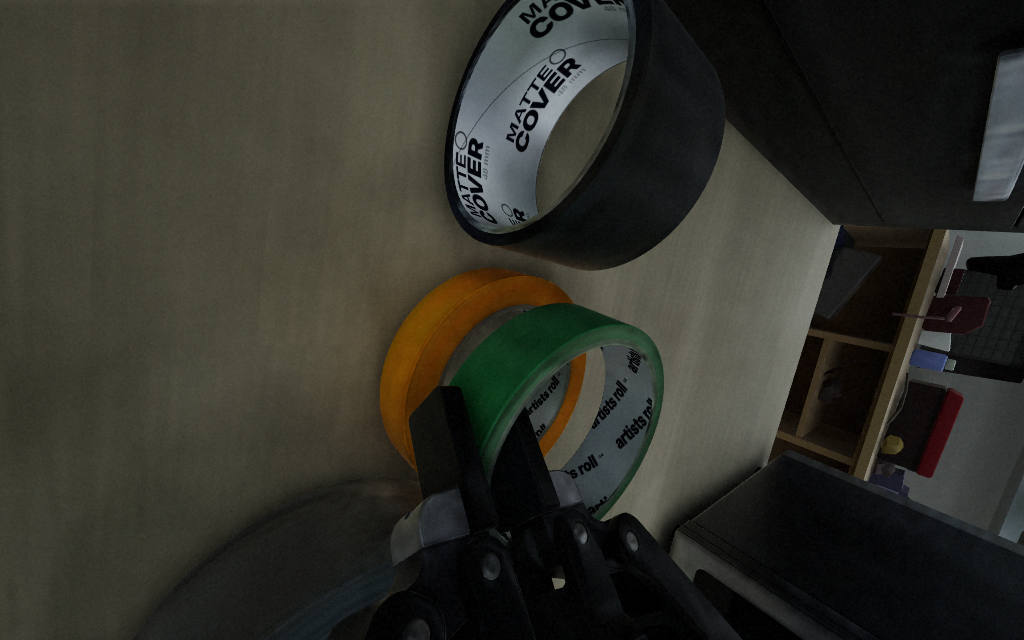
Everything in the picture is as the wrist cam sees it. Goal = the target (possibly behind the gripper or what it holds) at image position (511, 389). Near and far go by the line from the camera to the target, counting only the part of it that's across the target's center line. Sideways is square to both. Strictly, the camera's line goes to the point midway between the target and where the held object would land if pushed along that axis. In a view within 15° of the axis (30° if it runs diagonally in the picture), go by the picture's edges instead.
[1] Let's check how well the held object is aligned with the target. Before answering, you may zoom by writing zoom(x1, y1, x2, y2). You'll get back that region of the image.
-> zoom(170, 40, 680, 550)
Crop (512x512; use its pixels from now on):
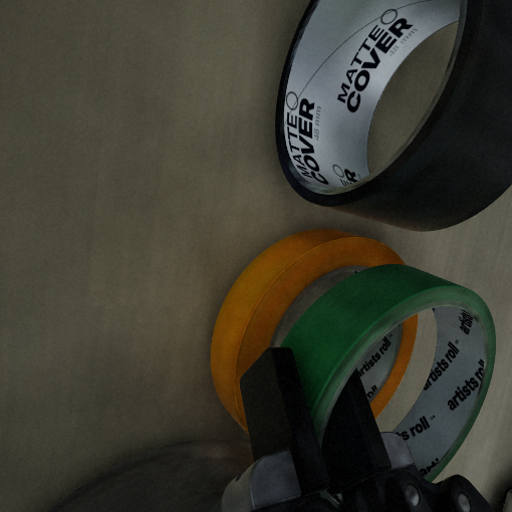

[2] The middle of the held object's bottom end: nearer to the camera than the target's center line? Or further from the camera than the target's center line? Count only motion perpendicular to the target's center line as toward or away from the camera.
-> Nearer

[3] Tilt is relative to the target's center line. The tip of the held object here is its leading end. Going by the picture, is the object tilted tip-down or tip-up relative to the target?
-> tip-up
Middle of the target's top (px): [343, 351]
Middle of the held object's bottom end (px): [368, 375]
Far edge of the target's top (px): [400, 385]
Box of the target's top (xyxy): [233, 236, 418, 459]
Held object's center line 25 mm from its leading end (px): [414, 411]
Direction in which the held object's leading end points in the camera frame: [-0.58, -0.31, 0.75]

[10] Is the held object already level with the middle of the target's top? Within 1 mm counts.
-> No
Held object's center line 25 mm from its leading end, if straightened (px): [418, 405]
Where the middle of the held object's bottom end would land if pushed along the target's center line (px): [323, 348]
